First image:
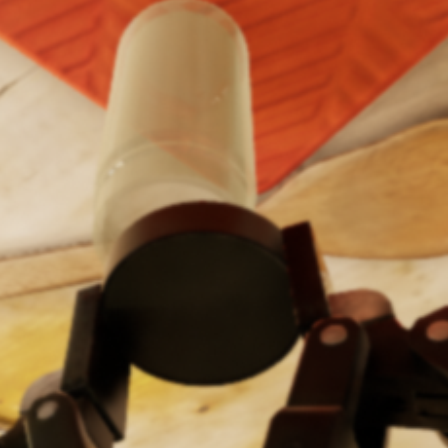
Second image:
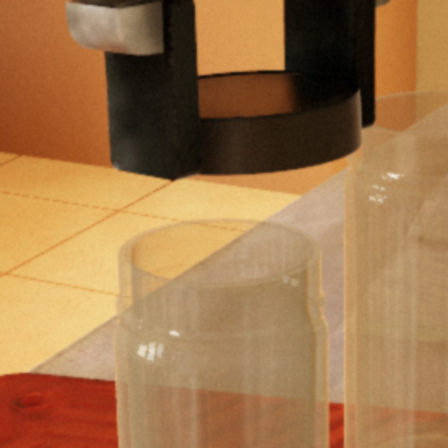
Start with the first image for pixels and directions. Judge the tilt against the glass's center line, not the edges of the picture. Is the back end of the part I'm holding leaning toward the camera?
Yes.
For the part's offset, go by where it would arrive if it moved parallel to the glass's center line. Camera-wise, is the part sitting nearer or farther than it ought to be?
nearer
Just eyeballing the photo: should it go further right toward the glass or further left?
It should go further left.
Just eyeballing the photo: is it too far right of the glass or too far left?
It's too far right.
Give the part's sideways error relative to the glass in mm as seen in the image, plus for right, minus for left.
+8.4 mm
